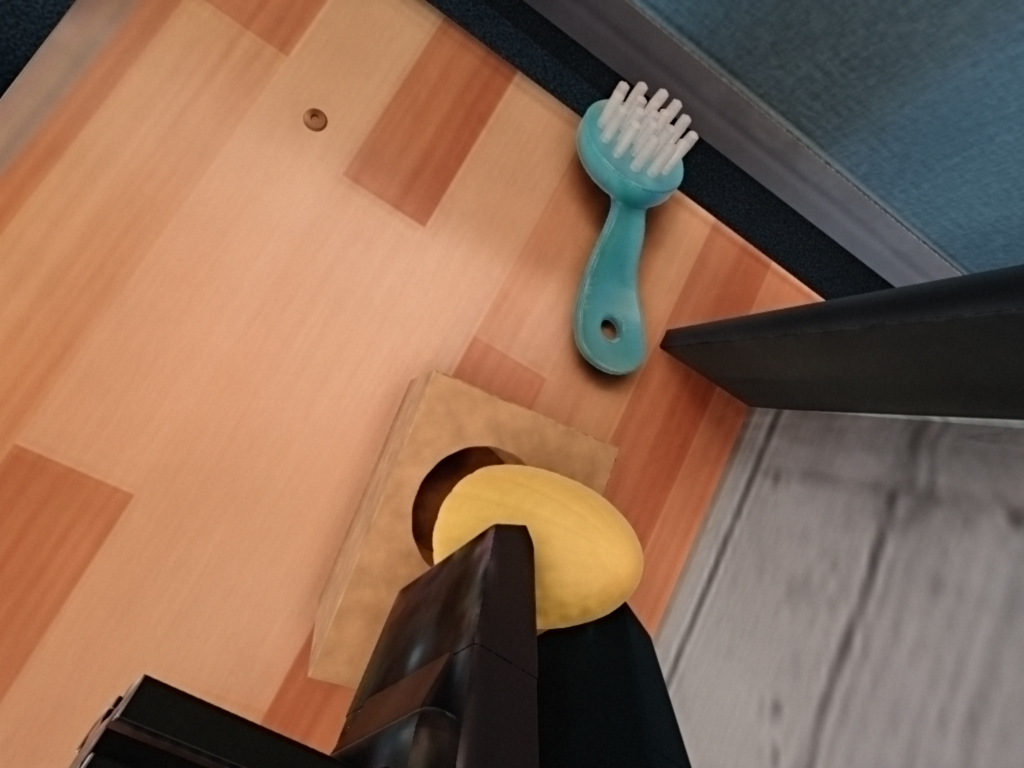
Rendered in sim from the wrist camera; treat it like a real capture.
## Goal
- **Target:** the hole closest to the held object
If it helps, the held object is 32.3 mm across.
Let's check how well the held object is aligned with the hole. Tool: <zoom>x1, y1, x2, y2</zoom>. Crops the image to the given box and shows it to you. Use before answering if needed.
<zoom>340, 400, 700, 760</zoom>
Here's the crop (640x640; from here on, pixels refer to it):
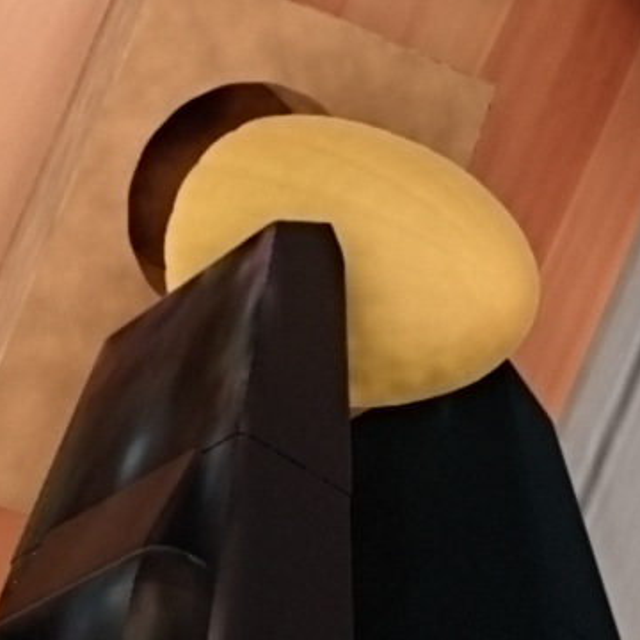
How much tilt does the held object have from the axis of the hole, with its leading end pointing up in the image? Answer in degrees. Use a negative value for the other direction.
-7
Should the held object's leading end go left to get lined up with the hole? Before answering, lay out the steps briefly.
Leading end at (286, 246), hole at (250, 204)
Gap along the axis ≈ 10.9 mm
Pushed straight in, it lands at (263, 227)
Its miss has a component of 12.8 px right
Scale that way ≈ 7.13 px/mm
Offset = 12.8 / 7.13 = 1.8 mm
Final answer: yes
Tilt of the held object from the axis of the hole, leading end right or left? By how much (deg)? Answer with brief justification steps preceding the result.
Leading end at (286, 246)
30 mm back along its center line: (429, 275)
If it were straight, that would be at (375, 321)
The difference has a component of 57.9 px right
At about 9.66 px/mm, that's 57.9 / 9.66 = 6.0 mm
Its tail end leans asin(6.0 / 30) = 12° that way, so its leading end points left
Final answer: 12° left
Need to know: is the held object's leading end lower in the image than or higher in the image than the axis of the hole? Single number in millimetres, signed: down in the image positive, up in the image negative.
3.2
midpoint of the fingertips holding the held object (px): (329, 317)
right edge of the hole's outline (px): (365, 197)
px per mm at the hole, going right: 7.2
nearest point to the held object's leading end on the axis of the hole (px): (272, 221)
